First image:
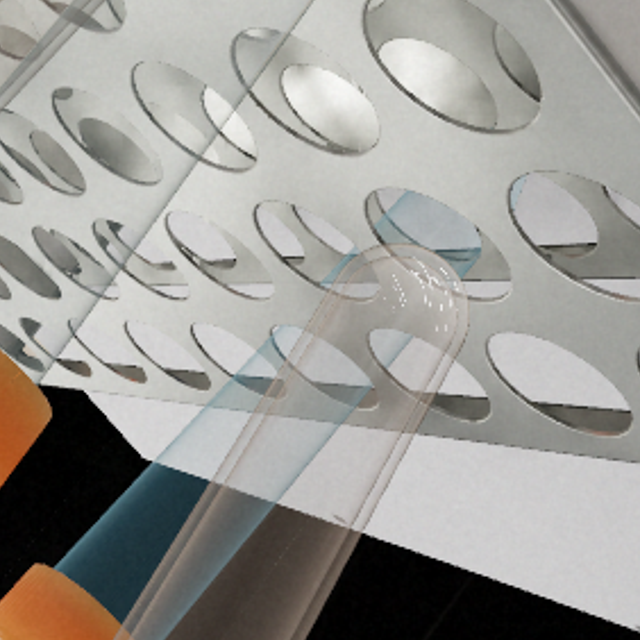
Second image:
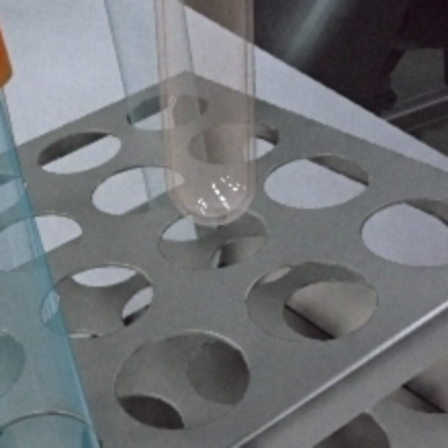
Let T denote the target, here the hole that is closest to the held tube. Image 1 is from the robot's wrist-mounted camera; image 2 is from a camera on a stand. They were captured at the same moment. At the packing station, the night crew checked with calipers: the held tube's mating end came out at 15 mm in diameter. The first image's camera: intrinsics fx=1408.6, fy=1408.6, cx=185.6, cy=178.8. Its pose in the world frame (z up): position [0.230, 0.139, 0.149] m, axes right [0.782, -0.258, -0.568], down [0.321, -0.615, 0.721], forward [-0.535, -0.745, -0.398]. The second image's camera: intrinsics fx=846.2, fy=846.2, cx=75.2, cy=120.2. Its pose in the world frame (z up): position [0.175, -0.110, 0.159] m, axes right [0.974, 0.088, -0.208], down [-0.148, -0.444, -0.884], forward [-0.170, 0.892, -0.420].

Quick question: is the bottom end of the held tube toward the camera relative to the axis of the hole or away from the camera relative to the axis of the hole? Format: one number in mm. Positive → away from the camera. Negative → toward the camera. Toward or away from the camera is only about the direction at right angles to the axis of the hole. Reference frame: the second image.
1
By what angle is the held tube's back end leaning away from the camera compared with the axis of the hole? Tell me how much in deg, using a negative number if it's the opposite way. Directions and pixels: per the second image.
5.4
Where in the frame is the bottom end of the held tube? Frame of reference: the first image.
[427, 262]
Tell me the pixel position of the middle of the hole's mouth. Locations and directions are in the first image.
[436, 245]
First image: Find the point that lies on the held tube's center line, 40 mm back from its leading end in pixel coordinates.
[251, 566]
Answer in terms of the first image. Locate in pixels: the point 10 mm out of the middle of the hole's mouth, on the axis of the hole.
[390, 314]
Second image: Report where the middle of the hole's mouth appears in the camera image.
[212, 236]
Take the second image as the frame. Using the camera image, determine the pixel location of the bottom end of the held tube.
[212, 221]
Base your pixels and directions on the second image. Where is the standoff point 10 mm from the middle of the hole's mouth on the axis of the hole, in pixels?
[203, 186]
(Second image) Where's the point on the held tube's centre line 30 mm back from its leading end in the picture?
[205, 50]
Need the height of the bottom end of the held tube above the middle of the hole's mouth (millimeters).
3 mm
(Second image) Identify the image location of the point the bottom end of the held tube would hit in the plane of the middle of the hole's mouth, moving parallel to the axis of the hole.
[214, 234]
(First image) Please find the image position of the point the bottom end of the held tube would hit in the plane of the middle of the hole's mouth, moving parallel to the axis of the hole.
[439, 244]
